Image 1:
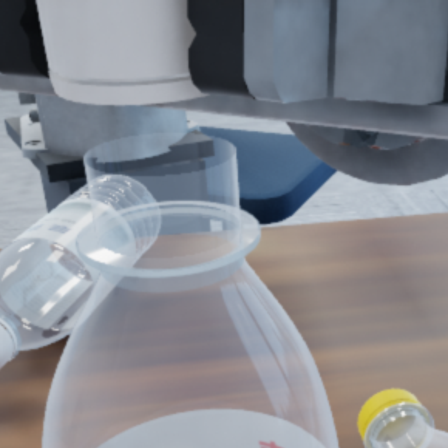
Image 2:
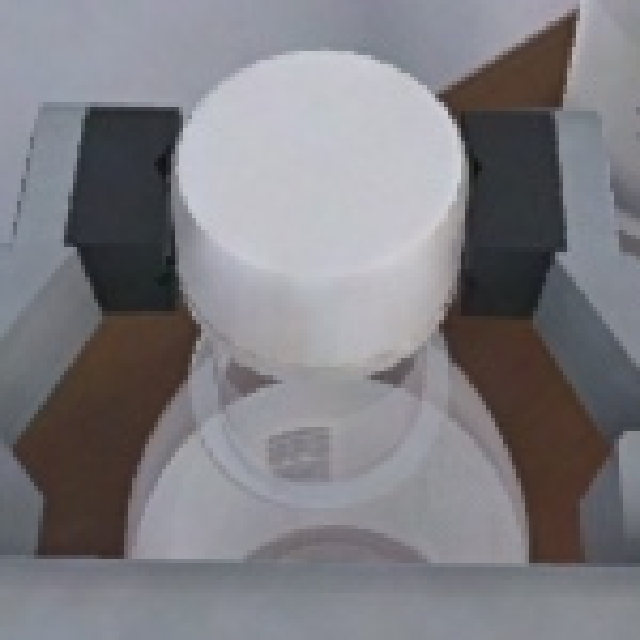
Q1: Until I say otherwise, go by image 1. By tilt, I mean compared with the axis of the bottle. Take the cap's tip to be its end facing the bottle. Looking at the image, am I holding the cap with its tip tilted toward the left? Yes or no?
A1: No
